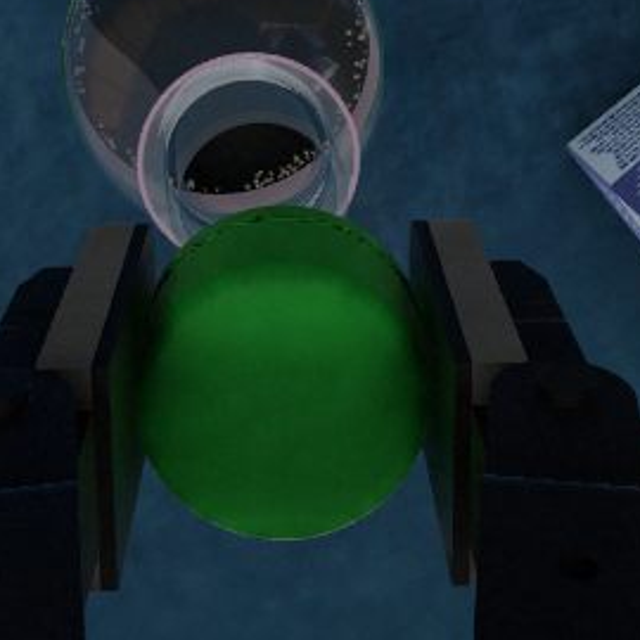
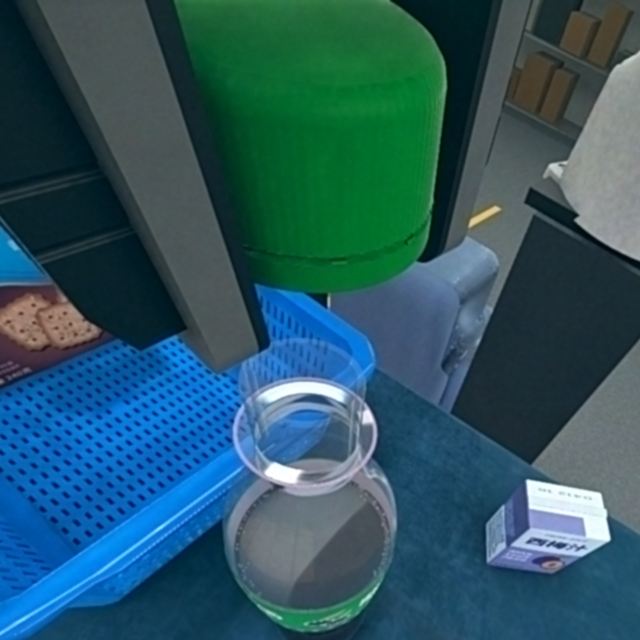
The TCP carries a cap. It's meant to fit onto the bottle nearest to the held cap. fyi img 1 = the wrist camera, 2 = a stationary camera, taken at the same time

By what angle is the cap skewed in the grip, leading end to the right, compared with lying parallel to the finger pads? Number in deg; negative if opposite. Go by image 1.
0
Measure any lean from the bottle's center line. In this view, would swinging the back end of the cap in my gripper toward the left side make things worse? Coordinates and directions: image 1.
Yes
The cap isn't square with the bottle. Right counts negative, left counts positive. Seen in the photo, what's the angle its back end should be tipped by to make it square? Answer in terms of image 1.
-6°
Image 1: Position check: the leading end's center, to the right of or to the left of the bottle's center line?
left
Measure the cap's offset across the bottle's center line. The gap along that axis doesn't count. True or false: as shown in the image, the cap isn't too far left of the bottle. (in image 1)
False
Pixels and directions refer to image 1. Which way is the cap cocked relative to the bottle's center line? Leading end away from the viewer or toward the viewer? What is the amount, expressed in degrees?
1° away
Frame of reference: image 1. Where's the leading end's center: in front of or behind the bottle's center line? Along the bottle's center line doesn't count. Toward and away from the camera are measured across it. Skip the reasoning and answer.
behind
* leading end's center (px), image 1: (283, 336)
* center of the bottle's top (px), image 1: (258, 200)
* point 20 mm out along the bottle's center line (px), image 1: (272, 255)
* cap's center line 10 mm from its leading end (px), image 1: (282, 378)
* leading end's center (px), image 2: (310, 212)
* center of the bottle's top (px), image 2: (305, 379)
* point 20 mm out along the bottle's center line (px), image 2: (298, 292)
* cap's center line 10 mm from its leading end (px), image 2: (298, 112)
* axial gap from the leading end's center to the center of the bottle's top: 33.9 mm
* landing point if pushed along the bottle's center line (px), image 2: (317, 392)
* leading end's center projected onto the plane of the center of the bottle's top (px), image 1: (258, 228)
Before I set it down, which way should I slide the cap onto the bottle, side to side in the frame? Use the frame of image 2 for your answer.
Left
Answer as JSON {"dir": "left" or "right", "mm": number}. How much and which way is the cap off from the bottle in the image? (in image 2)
{"dir": "right", "mm": 2.3}
